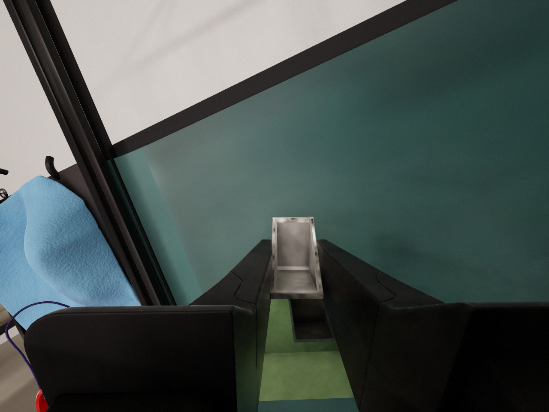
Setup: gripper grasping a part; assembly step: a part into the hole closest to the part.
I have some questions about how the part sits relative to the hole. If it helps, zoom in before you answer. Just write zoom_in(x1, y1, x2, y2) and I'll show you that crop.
zoom_in(120, 122, 410, 412)
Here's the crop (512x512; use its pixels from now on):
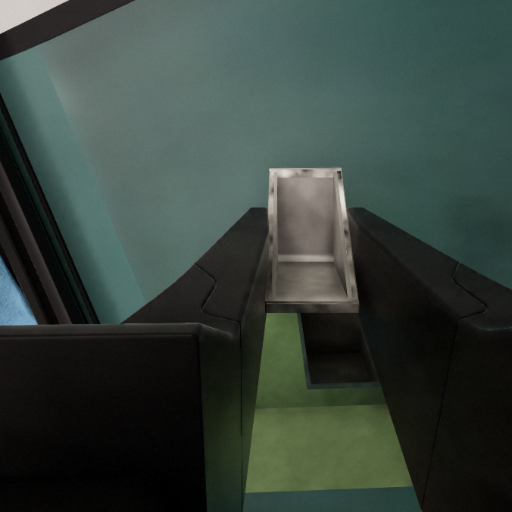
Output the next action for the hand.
Tilt the part's back end 12.4 deg to the near side, pivoting on its leading end. Roll it 2.8 deg counterclockwise, as seen from its back end. Move the part 0.79 cm right and 1.58 cm to the far side. Then push it straight in.
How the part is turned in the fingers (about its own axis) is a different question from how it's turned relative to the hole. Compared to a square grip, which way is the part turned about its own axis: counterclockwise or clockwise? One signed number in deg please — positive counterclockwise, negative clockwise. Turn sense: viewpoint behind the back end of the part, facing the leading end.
-3.9
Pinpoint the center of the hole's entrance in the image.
[339, 340]
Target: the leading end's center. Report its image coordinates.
[308, 289]
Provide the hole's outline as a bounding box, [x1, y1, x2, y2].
[299, 306, 390, 384]
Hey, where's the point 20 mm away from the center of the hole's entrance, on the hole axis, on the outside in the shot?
[340, 273]
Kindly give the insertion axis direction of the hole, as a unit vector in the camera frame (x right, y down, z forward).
[0.02, 0.97, 0.23]
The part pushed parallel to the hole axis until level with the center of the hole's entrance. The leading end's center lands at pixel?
[308, 379]
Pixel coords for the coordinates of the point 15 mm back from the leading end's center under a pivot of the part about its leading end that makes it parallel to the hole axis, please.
[308, 229]
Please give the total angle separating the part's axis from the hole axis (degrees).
12.4
